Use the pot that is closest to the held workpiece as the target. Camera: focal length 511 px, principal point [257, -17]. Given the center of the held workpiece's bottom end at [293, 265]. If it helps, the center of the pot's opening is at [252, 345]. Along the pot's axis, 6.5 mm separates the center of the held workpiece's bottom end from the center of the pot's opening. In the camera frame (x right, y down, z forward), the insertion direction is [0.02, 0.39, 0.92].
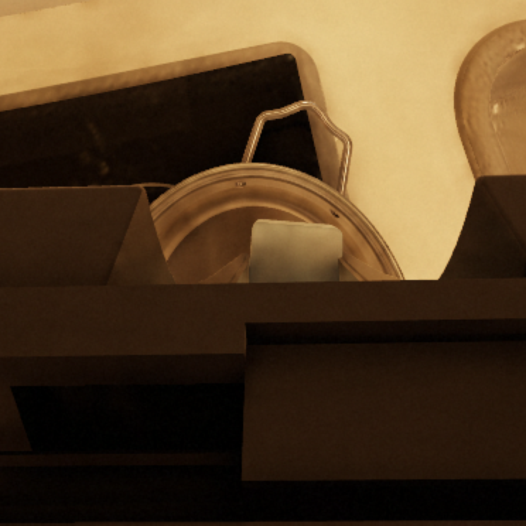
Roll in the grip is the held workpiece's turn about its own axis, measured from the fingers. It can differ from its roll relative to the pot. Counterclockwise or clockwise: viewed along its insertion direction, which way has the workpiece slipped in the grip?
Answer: It has slipped clockwise in the grip.
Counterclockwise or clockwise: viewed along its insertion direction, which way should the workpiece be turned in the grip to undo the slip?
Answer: It should be turned counterclockwise in the grip.
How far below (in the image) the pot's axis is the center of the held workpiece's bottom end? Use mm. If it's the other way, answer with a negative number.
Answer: -21.4
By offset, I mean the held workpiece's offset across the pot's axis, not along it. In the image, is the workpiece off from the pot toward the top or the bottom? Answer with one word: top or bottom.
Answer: top
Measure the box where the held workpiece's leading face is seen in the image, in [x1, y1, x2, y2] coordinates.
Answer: [249, 218, 335, 315]
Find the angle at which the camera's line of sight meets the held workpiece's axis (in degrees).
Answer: 7.0 degrees
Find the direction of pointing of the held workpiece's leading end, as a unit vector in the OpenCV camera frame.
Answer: [0.04, 0.37, 0.93]
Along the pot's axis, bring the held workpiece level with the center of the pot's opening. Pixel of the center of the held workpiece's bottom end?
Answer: [292, 262]
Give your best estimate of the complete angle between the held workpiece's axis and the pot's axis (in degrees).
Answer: 1.6 degrees
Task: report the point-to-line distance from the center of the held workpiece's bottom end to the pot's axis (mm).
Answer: 24.7 mm
